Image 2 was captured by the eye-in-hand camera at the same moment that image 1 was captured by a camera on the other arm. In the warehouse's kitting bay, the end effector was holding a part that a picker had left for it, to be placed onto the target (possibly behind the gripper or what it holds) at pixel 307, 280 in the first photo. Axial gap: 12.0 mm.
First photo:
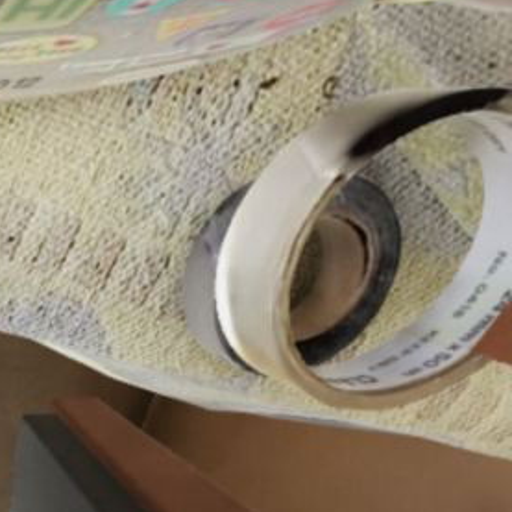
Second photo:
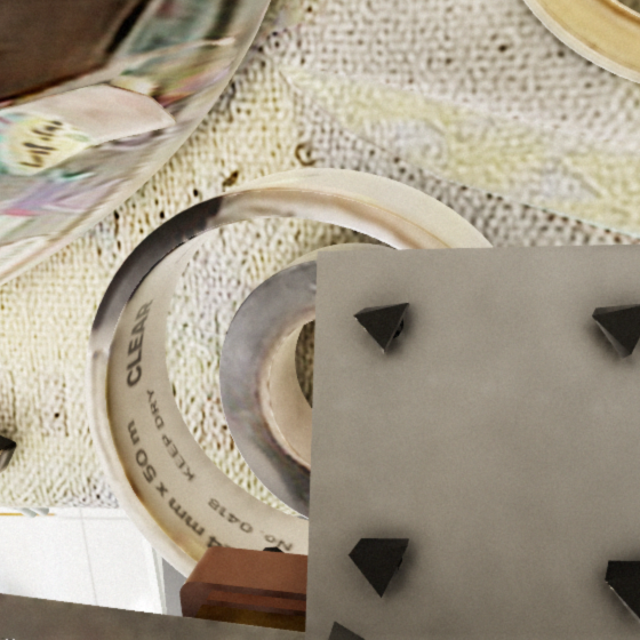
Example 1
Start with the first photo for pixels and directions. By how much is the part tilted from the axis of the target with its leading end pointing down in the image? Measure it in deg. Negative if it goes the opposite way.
-3
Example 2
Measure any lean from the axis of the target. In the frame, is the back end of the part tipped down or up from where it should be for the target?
down
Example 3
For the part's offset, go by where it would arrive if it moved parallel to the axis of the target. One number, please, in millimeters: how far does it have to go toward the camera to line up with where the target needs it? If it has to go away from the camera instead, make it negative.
+1 mm
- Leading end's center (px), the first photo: (355, 247)
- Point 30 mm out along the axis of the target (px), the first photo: (379, 295)
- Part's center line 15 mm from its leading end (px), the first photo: (393, 255)
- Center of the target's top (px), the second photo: (345, 398)
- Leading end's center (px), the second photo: (327, 363)
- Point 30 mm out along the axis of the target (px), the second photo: (311, 448)
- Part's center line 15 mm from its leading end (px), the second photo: (310, 388)
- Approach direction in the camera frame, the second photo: [0.28, -0.13, 0.95]
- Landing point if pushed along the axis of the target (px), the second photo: (340, 348)
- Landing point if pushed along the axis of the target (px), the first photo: (327, 243)
